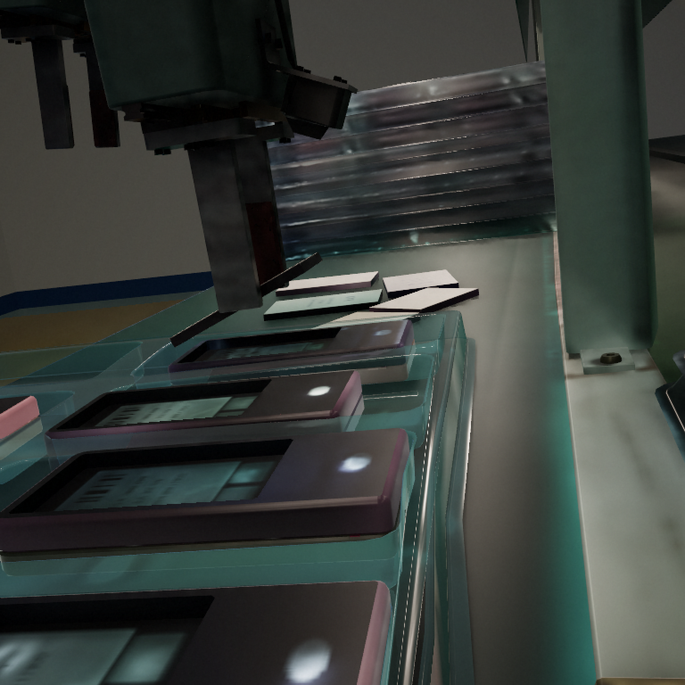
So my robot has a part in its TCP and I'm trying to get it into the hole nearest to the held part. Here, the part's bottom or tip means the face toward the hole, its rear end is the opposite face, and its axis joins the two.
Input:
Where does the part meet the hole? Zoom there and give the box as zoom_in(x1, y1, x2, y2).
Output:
zoom_in(120, 170, 430, 480)
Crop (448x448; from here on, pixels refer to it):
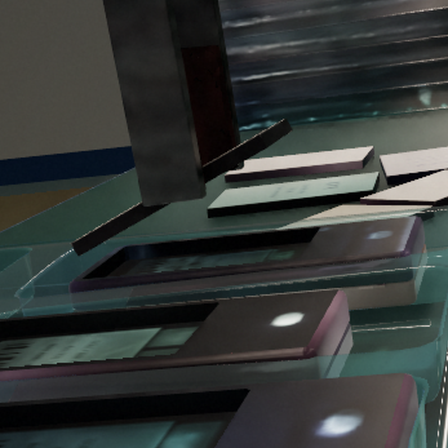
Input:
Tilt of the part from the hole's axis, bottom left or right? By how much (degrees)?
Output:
22° right
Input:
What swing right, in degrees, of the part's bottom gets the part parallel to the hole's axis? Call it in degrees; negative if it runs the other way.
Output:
-22
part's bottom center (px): (189, 191)
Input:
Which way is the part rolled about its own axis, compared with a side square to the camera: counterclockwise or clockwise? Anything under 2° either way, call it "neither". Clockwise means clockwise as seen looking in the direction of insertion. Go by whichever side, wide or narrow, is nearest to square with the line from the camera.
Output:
clockwise
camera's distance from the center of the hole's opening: 38.8 cm
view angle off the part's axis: 89°
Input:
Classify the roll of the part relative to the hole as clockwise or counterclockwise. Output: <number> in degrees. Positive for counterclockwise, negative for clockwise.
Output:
0
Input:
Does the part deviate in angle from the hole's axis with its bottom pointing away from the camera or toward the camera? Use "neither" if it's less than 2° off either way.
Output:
toward
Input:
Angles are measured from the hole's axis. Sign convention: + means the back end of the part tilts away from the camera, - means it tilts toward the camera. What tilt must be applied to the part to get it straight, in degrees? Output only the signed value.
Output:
-8
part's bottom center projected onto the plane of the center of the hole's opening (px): (200, 259)
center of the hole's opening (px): (205, 252)
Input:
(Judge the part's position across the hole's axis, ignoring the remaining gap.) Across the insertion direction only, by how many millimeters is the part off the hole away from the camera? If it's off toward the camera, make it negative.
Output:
-10.0 mm
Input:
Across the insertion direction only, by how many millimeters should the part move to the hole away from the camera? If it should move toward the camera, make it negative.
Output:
+10.0 mm
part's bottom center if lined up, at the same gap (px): (195, 185)
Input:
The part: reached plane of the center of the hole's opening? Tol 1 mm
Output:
no
